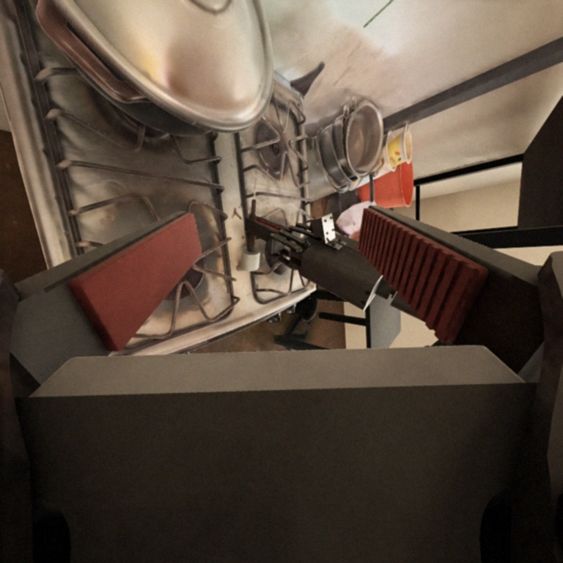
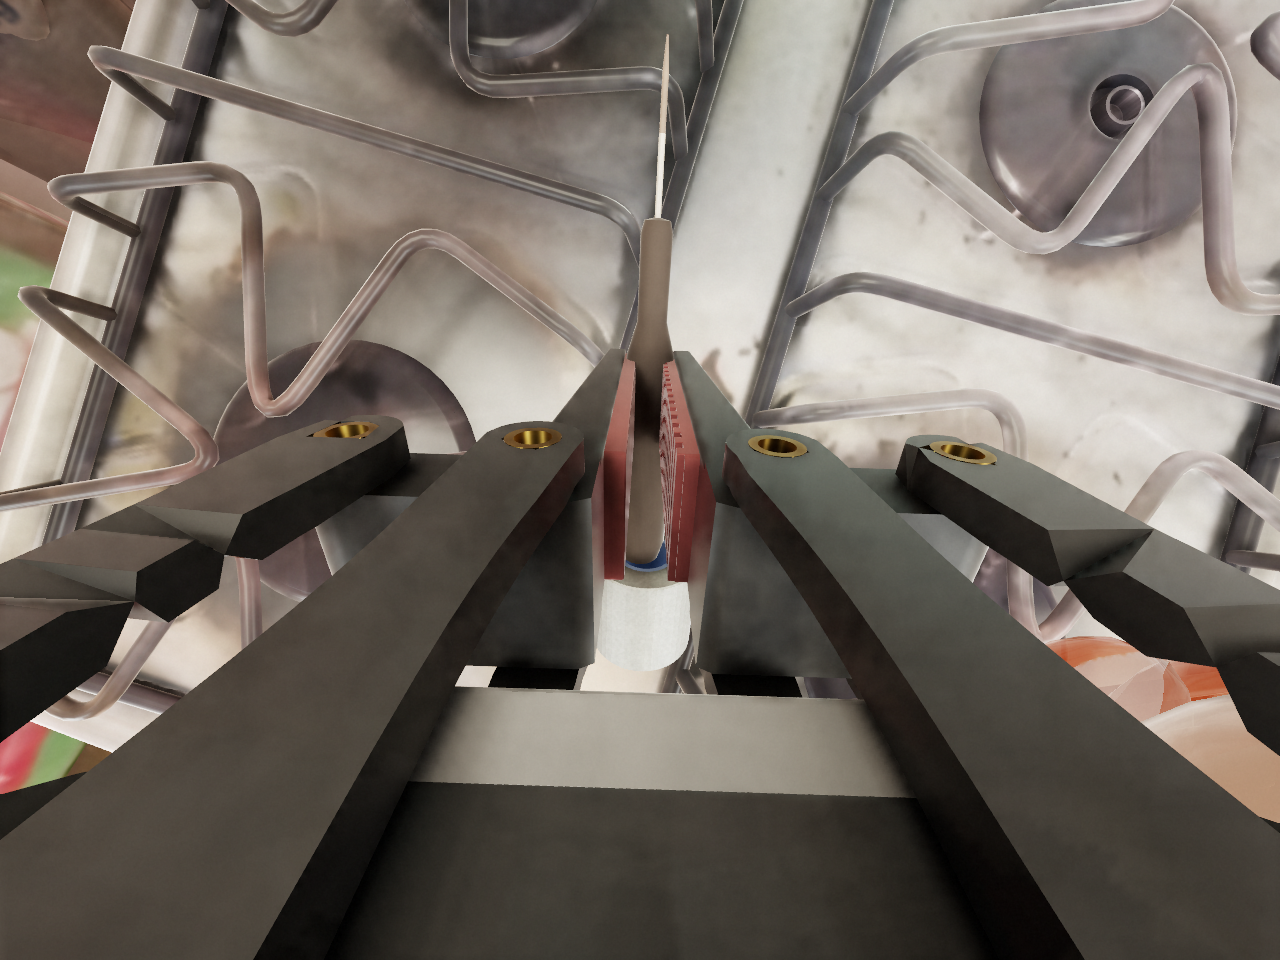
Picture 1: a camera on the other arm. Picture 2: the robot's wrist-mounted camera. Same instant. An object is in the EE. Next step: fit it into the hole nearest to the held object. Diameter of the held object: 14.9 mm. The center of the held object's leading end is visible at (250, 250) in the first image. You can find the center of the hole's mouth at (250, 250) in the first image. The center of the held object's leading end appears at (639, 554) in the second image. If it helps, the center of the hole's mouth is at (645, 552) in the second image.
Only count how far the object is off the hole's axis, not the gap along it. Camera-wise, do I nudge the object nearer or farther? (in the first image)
farther
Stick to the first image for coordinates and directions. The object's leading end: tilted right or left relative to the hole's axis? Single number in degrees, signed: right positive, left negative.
-1
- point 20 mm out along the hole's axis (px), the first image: (251, 240)
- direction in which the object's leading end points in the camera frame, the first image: [-0.15, 0.78, 0.61]
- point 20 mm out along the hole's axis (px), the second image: (648, 500)
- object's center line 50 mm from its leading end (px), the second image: (647, 409)
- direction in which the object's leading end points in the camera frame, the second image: [-0.04, 0.87, 0.49]
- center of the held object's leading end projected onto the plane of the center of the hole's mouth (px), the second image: (639, 555)
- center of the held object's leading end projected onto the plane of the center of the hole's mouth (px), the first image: (250, 250)
